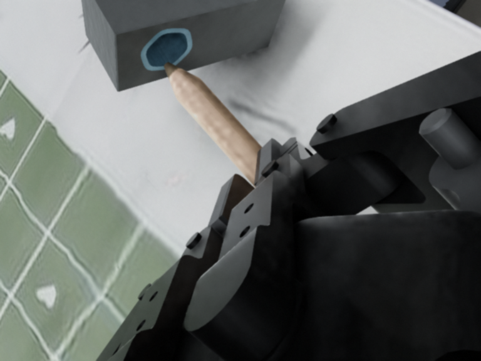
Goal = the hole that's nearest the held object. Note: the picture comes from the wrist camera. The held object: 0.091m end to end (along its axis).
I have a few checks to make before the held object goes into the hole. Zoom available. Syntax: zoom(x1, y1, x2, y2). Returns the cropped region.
zoom(110, 10, 270, 170)
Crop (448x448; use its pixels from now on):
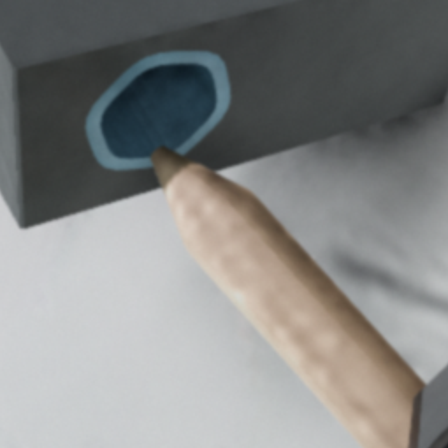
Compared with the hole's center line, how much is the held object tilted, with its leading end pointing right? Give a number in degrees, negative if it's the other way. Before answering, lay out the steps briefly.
Leading end at [157, 152]
30 mm back along its center line: [304, 316]
If it were straight, that would be at [264, 325]
The difference has a component of 38.9 px right
At about 7.72 px/mm, that's 38.9 / 7.72 = 5.0 mm
Its rear end leans asin(5.0 / 30) = 10° that way, so its leading end points left
=> -10
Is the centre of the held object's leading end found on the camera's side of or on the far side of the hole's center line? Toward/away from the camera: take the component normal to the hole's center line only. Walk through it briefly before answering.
Leading end at [157, 152], hole at [160, 112]
Gap along the axis ≈ 3.2 mm
Pushed straight in, it lands at [147, 135]
Its miss has a component of 12.8 px away from the camera
Scale that way ≈ 4.68 px/mm
Offset = 12.8 / 4.68 = 2.7 mm
=> far side
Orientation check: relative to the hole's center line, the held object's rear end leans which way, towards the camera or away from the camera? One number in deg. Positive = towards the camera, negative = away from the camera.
-12
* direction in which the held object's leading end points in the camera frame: [-0.66, -0.74, 0.09]
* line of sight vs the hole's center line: 53°
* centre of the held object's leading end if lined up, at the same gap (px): [171, 129]
